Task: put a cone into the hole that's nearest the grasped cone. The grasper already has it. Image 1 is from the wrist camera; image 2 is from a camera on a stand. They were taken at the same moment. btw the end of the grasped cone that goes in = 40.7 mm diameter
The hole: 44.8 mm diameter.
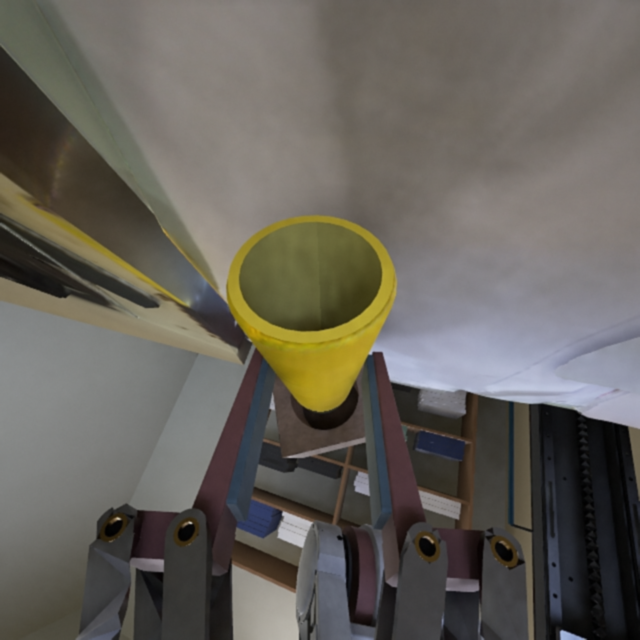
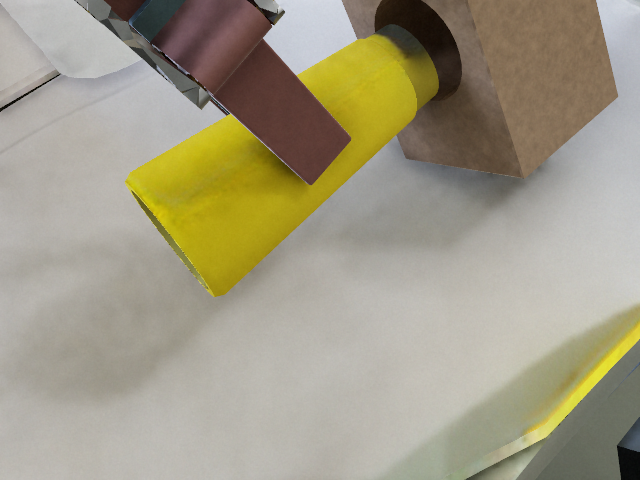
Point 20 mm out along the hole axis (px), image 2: (379, 75)
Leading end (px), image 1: (321, 387)
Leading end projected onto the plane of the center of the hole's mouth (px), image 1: (322, 389)
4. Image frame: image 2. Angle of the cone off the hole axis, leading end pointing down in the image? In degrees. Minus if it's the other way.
-1
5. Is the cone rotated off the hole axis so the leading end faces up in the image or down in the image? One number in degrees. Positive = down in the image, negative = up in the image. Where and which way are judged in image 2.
-1
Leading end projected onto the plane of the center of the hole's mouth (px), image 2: (418, 55)
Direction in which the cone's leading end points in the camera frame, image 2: [0.77, -0.61, 0.21]
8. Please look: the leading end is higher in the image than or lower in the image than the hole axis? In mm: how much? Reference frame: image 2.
Lower, 2 mm
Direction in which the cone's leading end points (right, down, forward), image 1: [0.04, 0.52, 0.85]
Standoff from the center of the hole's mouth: 5 mm
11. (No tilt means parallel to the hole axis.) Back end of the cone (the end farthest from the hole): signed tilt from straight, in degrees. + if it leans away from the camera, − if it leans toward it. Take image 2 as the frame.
9°
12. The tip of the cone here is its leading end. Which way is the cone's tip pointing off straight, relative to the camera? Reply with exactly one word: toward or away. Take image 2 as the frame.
toward
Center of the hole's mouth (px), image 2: (416, 49)
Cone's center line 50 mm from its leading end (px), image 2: (307, 137)
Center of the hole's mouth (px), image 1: (323, 393)
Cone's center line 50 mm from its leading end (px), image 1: (318, 355)
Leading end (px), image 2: (409, 61)
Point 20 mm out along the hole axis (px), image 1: (319, 386)
